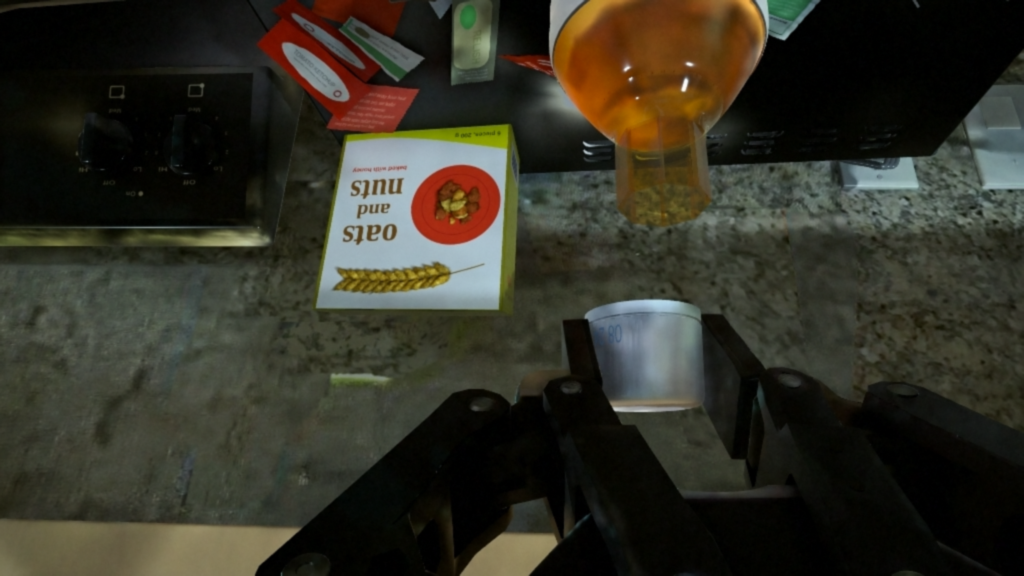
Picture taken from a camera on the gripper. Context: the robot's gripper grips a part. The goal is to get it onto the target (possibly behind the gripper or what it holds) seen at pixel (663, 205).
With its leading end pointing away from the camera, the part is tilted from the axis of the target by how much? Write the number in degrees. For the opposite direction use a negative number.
-6
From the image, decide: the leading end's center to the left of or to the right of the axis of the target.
left
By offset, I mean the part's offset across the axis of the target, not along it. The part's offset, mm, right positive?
-8.0 mm
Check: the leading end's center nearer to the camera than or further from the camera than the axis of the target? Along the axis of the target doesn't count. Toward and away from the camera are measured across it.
further
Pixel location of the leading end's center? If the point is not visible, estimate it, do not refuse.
[641, 315]
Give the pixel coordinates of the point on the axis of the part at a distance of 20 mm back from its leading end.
[645, 389]
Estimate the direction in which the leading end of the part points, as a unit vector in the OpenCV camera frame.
[0.01, -0.95, 0.30]
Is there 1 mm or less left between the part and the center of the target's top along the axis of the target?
no
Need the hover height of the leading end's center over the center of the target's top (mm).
30.1 mm
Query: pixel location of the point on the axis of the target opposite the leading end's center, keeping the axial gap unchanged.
[671, 306]
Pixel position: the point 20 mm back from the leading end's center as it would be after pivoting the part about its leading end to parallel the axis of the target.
[646, 388]
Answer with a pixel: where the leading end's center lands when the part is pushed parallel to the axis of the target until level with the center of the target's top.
[635, 218]
